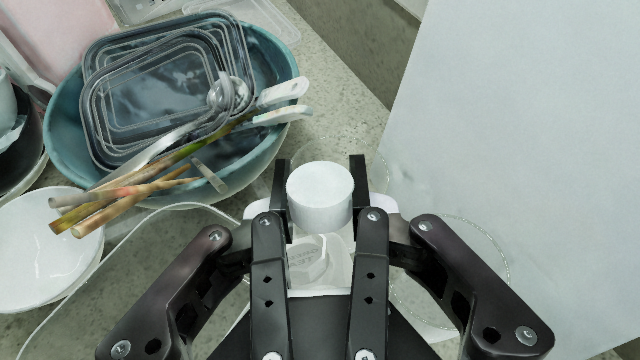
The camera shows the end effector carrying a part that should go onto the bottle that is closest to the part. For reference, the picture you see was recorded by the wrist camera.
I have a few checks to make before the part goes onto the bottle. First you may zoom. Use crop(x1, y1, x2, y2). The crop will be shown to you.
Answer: crop(260, 130, 420, 290)
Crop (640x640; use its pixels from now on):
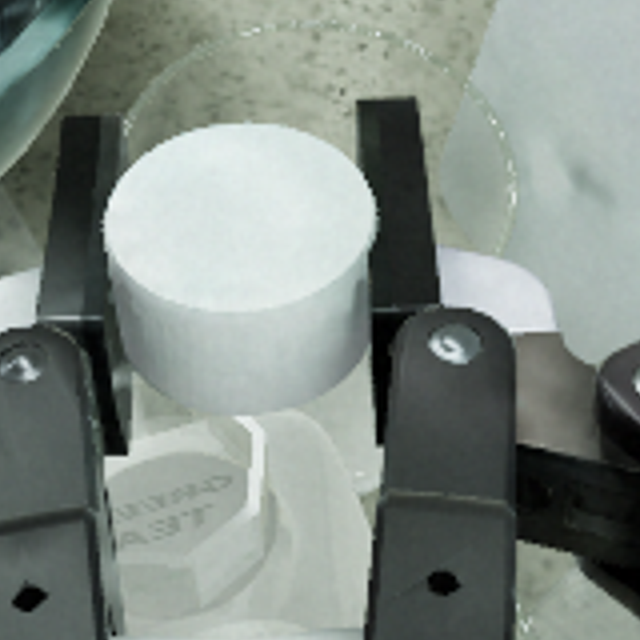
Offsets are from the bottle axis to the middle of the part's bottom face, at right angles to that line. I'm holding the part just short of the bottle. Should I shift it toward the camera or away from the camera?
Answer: I should shift it toward the camera.
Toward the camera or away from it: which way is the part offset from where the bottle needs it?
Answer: Away
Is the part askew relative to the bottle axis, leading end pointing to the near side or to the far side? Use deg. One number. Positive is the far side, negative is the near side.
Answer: -12
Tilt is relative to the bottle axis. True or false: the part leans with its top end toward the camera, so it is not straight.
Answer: False
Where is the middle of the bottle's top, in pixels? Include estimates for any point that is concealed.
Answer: (159, 465)
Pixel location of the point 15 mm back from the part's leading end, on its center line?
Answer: (239, 222)
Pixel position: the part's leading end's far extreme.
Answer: (229, 222)
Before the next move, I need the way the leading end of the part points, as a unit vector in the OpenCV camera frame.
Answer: [0.05, 0.72, 0.69]
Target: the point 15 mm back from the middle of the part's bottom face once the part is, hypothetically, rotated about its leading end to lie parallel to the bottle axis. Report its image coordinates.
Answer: (240, 243)
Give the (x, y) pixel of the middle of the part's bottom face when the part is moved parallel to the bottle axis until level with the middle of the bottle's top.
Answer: (248, 330)
